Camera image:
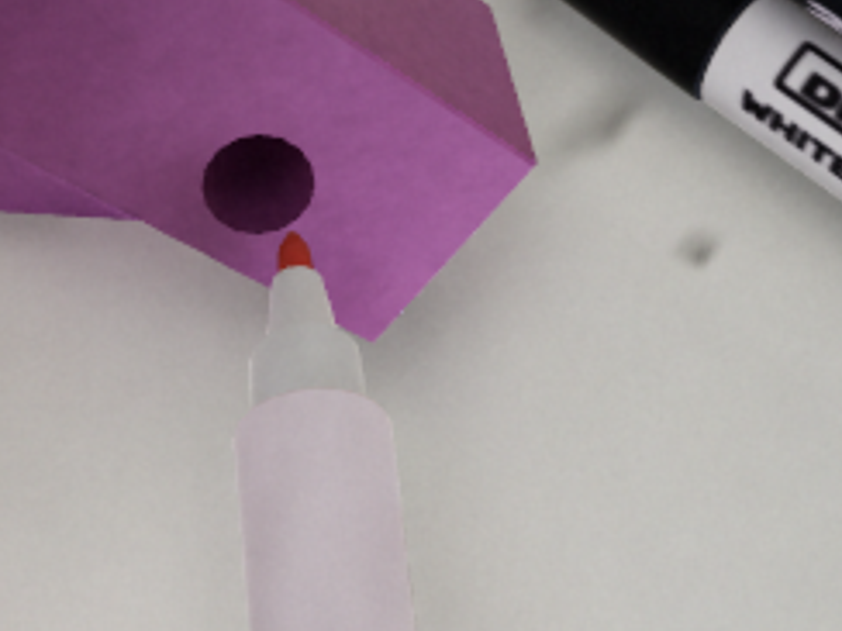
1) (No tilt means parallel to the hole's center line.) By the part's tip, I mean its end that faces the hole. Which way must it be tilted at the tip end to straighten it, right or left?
left
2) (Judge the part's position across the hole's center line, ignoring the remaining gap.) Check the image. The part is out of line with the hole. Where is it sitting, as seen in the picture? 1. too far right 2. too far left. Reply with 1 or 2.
1
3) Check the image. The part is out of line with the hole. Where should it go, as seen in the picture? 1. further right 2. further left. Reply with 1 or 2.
2
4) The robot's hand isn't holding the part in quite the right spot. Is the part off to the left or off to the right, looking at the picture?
It's off to the right.
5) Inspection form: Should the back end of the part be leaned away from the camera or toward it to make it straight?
The back end should be leaned 11° toward the camera.
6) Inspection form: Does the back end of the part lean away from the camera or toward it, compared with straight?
The back end leans 11° away from the camera.
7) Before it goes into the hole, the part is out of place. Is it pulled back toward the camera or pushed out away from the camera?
Pulled back
